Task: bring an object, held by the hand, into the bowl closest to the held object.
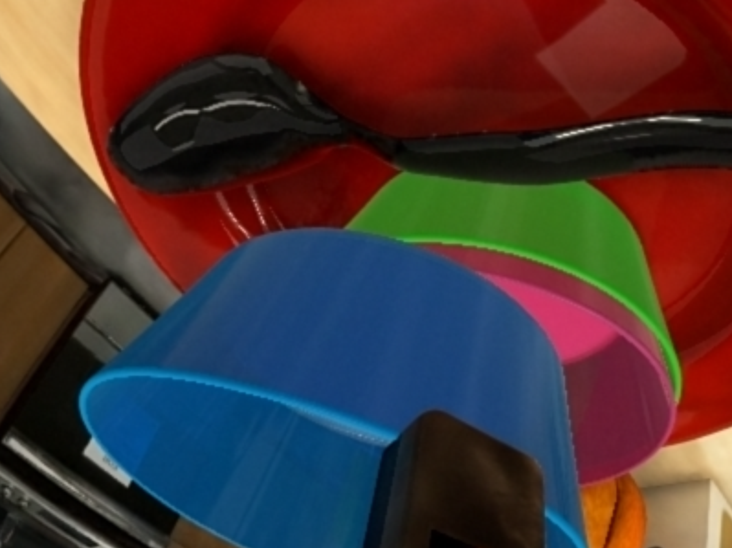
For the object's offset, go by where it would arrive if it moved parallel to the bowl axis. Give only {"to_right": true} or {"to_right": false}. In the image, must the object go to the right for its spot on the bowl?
{"to_right": true}
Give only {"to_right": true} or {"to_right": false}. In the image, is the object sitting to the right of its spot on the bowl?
{"to_right": false}
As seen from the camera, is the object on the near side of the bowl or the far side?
near
